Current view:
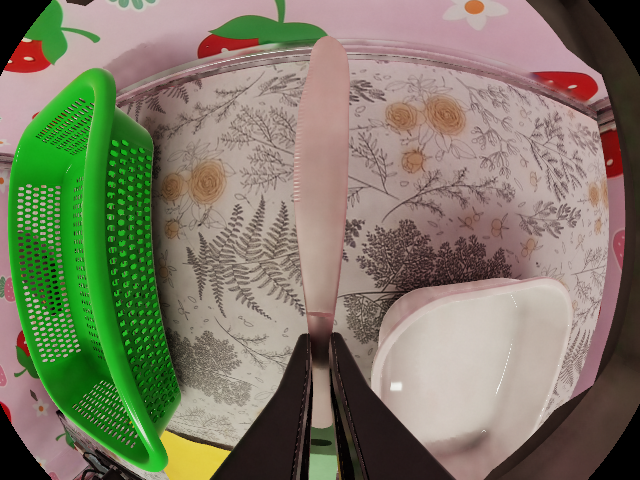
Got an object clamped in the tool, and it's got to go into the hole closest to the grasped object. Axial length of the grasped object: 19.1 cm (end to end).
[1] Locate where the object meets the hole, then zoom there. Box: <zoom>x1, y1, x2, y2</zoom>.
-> <zoom>260, 320, 400, 460</zoom>
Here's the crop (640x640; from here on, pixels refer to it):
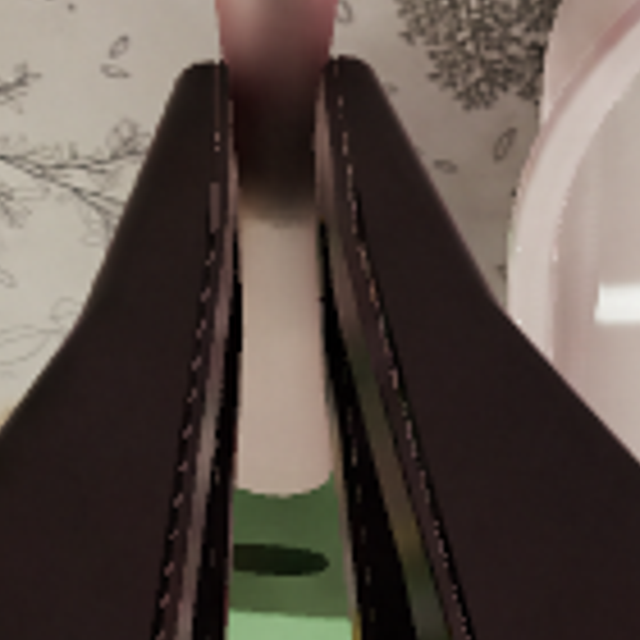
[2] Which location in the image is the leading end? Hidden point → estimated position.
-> (271, 490)
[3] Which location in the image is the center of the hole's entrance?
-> (269, 559)
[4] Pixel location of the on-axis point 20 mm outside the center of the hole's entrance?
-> (270, 478)
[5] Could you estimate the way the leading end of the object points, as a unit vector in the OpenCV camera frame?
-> [-0.01, 0.93, 0.36]
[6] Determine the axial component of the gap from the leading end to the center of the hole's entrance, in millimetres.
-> 22.4
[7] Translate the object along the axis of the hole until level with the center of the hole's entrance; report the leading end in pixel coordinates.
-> (269, 583)
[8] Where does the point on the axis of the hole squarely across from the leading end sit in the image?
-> (271, 467)
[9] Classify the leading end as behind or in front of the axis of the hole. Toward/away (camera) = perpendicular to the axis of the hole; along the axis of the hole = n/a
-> In front
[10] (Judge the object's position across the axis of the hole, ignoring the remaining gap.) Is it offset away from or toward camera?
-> Toward
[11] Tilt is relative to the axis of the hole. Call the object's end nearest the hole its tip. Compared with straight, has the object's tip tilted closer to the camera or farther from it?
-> Farther from the camera.
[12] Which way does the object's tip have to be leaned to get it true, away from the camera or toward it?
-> Toward
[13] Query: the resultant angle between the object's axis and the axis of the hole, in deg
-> 17
